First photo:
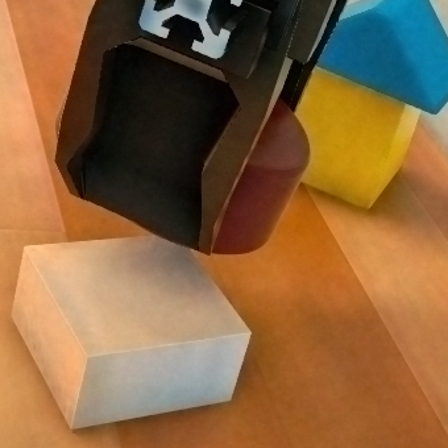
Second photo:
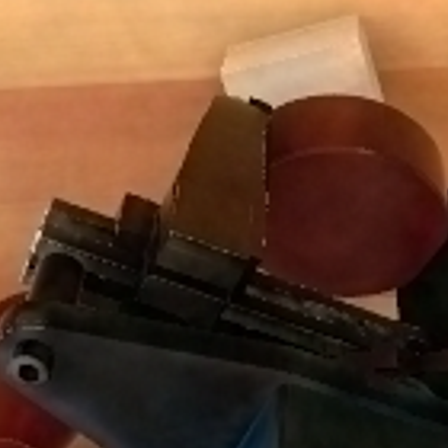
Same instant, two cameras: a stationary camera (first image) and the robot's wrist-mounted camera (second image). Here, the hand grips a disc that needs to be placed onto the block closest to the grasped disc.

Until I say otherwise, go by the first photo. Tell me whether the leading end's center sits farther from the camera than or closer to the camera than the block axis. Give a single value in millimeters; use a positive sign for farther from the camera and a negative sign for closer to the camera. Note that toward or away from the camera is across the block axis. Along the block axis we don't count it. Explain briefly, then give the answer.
The first photo: leading end at x=165, y=175, block at x=137, y=288
The second photo: leading end at x=340, y=170, block at x=309, y=119
Let g be the gap along the axis, d the offset away from the first photo's camera, and s the offset to the right in the first photo
s ≈ 0.0 mm
In the first photo it looks 19.0 mm out along the axis: 0.82 g + 0.57 d = 19.0
In the second photo it looks 6.7 mm across the axis (right is positive): 0.98 d - 0.2 s = 6.7
Solving: g = 18.4 mm, d = 6.8 mm
Final answer: 6.8
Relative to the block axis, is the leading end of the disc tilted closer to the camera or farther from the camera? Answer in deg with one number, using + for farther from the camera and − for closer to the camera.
-2
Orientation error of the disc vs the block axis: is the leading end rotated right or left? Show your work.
Leading end at x=165, y=175
10 mm back along its center line: x=194, y=128
If it were straight, that would be at x=178, y=122
The difference has a component of 17.0 px right
At about 6.26 px/mm, that's 17.0 / 6.26 = 2.7 mm
Its rear end leans asin(2.7 / 10) = 16° that way, so its leading end points left
Final answer: left
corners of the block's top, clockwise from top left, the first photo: x=22, y=244, x=178, y=231, x=254, y=333, x=86, y=357
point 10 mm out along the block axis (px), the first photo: x=149, y=239
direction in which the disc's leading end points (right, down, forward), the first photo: [-0.52, 0.77, 0.37]
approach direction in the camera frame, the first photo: [-0.27, 0.85, 0.45]
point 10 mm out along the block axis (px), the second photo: x=307, y=141
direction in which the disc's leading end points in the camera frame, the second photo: [0.07, -0.67, 0.74]
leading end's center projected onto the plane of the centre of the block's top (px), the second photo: x=340, y=128
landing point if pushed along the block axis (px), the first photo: x=142, y=266
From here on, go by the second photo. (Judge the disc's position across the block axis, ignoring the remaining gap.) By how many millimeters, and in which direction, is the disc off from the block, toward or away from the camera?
1.6 mm away from the camera
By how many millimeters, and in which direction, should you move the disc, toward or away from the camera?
1.6 mm toward the camera
